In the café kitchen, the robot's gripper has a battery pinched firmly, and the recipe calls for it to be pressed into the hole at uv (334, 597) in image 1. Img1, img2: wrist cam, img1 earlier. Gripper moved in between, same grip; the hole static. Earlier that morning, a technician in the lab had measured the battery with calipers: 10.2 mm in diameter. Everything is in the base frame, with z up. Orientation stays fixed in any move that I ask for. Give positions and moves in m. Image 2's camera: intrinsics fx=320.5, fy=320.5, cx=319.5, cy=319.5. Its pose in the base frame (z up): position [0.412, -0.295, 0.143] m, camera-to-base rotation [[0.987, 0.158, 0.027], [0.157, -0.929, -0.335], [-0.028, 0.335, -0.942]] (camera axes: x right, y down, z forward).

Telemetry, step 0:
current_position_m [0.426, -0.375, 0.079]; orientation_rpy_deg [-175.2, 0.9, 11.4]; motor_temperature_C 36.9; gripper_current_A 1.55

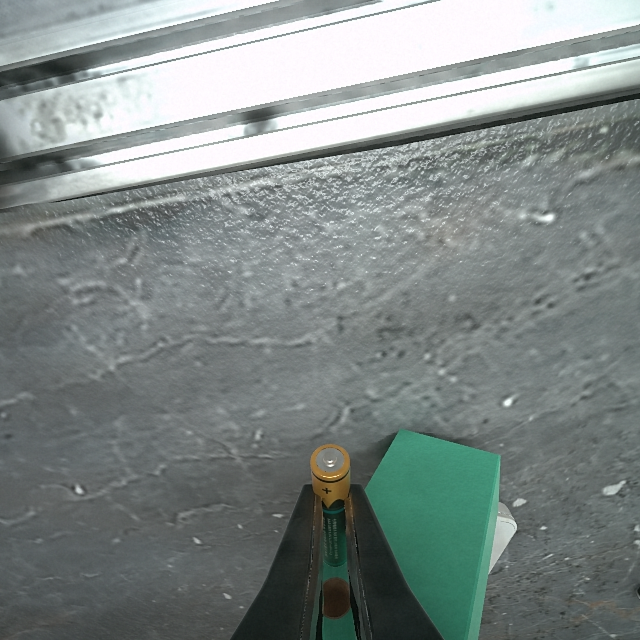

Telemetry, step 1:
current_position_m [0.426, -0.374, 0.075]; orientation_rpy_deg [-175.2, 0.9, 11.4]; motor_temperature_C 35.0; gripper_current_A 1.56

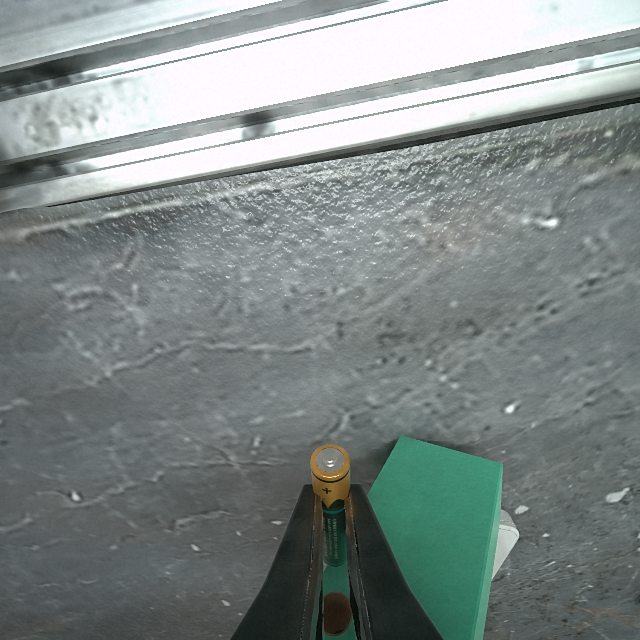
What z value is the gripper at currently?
0.075

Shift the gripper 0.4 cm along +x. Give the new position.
[0.430, -0.374, 0.075]
